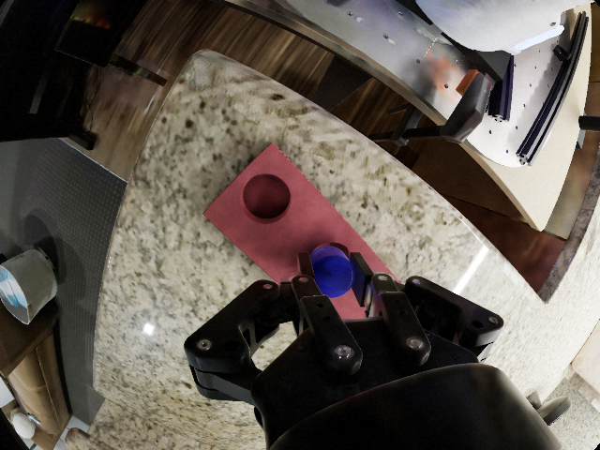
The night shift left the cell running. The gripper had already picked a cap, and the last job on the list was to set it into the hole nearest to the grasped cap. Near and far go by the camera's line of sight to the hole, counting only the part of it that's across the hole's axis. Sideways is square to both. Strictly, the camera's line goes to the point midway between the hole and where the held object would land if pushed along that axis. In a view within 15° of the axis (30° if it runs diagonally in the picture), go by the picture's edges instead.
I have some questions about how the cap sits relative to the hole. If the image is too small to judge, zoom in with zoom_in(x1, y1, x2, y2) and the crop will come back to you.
zoom_in(290, 210, 410, 330)
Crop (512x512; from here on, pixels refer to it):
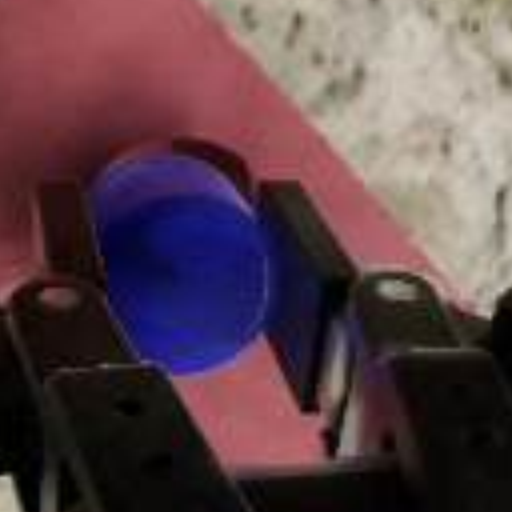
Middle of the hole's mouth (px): (174, 230)
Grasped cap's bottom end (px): (159, 241)
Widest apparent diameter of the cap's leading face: 184 px
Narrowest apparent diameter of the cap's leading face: 169 px
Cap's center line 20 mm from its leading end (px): (181, 286)
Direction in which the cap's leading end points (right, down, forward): [-0.06, -0.18, 0.98]
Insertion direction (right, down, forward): [-0.07, -0.28, 0.96]
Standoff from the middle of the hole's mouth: 8.0 mm
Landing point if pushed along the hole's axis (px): (151, 221)
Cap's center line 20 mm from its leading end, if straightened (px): (181, 297)
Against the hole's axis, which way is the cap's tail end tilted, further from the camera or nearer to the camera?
Nearer
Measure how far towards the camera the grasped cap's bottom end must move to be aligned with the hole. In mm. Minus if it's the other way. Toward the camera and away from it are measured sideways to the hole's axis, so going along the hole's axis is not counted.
-3.4
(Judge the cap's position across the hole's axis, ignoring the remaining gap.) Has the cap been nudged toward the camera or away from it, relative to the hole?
Toward it
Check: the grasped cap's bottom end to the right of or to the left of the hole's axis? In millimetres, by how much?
Left, 3.1 mm
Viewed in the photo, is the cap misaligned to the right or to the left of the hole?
Left
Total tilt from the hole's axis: 5 degrees
